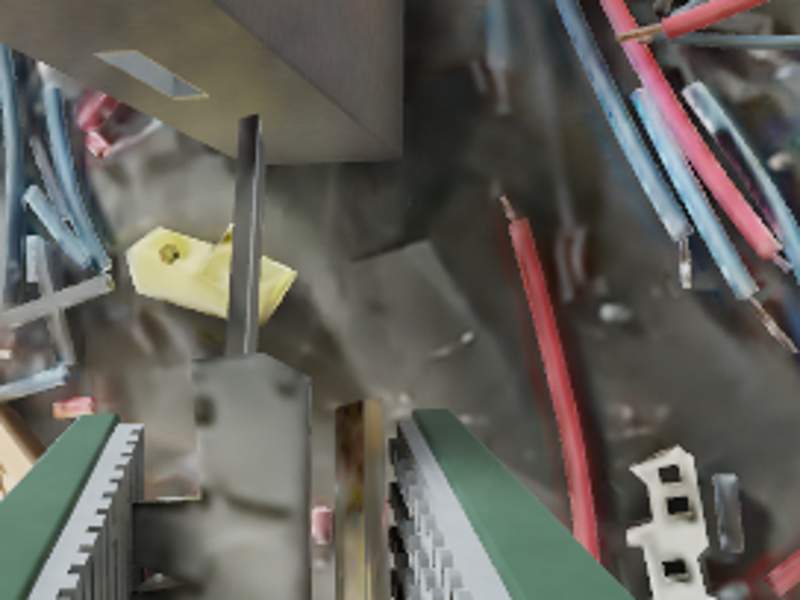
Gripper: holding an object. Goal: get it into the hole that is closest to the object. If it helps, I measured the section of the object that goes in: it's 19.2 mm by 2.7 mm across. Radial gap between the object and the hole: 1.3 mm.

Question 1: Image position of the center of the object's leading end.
(253, 137)

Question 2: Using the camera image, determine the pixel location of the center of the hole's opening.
(156, 76)

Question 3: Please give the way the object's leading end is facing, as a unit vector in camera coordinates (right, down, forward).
[0.02, -0.97, 0.26]

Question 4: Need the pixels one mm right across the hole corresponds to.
7.4

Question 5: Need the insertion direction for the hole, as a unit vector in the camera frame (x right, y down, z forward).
[0.02, -0.99, 0.14]

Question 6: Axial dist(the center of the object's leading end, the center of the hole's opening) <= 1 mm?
no

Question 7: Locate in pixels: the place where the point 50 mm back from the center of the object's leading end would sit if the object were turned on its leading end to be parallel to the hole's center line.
(242, 527)

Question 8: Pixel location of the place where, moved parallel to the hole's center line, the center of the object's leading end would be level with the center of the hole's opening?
(255, 73)

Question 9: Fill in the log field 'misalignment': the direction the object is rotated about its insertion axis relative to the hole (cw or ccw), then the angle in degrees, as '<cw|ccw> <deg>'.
cw 16

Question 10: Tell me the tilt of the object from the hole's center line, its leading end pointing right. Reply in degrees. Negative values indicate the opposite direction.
0

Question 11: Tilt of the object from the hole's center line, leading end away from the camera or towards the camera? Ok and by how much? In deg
away, 7°

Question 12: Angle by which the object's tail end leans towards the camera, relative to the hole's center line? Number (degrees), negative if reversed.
7

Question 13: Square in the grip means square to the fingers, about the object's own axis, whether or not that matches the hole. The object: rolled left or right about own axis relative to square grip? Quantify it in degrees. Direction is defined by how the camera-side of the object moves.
left, 3°

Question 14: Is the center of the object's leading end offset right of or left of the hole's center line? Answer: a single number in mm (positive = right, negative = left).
13.4

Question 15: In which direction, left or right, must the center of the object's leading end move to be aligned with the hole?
left

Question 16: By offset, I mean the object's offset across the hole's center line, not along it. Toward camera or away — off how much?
4.4 mm toward the camera.

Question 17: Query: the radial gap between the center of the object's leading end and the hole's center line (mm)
14.1 mm
